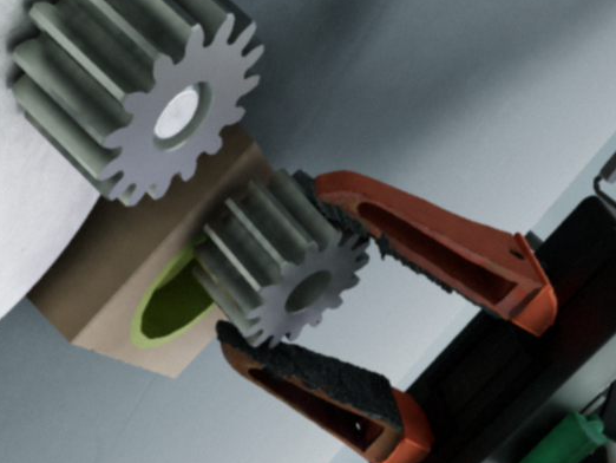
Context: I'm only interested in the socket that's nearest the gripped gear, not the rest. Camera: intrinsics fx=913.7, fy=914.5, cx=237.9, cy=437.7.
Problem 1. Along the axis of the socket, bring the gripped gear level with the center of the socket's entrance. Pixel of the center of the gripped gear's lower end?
(237,214)
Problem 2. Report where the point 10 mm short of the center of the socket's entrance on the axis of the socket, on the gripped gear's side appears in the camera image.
(221,304)
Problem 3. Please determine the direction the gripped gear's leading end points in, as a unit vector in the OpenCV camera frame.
[-0.57, -0.74, 0.36]
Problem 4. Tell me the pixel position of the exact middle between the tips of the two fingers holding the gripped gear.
(262,255)
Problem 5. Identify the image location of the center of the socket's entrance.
(198,281)
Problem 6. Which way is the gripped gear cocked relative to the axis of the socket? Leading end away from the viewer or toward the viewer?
Away
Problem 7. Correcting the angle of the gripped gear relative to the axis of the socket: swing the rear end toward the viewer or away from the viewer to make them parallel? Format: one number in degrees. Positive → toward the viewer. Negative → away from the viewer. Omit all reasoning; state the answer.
-11
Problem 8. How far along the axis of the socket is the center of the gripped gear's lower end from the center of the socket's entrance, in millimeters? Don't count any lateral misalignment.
7 mm
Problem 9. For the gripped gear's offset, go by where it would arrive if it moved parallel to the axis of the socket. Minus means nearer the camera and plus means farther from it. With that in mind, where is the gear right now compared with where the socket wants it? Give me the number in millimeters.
-14 mm
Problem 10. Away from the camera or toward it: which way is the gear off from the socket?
toward
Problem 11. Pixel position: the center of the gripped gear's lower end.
(254,230)
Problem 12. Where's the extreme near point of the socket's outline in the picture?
(175,263)
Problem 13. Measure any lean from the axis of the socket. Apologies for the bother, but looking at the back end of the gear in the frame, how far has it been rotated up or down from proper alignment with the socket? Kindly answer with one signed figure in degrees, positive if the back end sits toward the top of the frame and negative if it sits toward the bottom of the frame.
-5°
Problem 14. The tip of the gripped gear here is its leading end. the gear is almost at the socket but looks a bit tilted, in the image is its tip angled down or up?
its tip is angled up.
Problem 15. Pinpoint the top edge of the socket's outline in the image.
(252,224)
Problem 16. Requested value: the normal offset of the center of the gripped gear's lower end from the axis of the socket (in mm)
26 mm
